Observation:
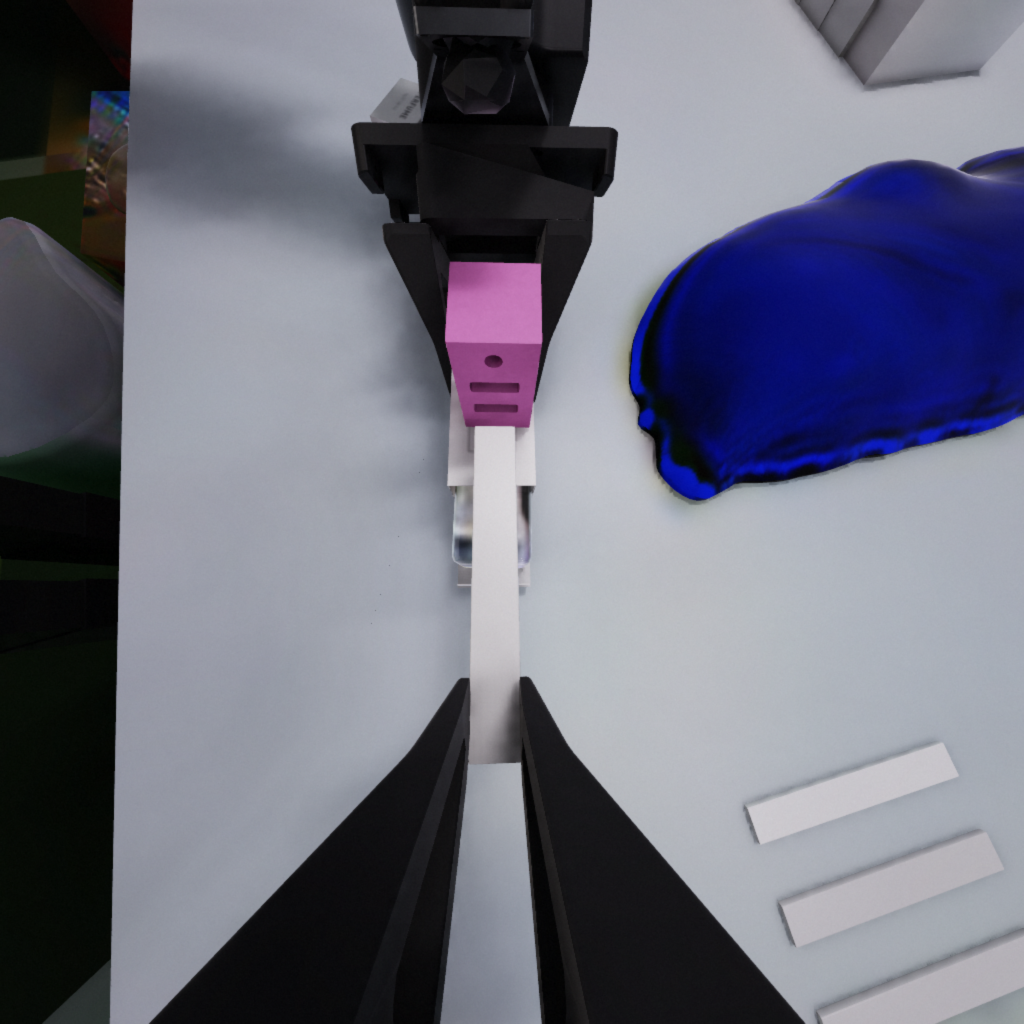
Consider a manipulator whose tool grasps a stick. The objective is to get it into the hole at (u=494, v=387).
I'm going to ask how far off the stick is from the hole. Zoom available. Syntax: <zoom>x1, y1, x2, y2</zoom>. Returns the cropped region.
<zoom>340, 350, 610, 620</zoom>
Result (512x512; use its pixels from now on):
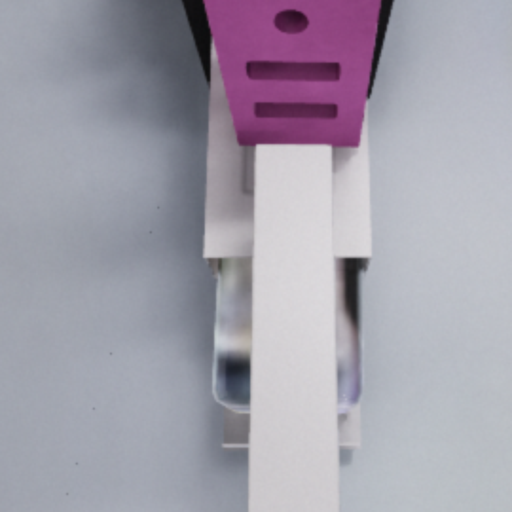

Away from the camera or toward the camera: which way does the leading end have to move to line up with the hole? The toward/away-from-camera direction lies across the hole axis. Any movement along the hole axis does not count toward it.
Toward

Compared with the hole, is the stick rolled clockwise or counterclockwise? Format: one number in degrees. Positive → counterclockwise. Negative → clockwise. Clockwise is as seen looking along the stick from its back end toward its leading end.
-1

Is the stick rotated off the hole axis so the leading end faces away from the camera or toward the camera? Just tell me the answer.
Away

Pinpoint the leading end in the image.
(293, 147)

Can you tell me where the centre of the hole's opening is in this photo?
(293, 71)

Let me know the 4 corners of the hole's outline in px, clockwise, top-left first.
(244, 60), (341, 62), (340, 81), (248, 79)

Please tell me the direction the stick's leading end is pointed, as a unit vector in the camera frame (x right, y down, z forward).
[-0.02, -0.96, 0.30]

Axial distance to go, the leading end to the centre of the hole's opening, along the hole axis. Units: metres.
0.0142 m

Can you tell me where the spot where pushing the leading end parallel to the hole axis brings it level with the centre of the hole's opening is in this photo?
(294, 87)

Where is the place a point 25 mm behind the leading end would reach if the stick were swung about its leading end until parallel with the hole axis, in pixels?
(291, 261)

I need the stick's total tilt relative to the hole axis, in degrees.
4
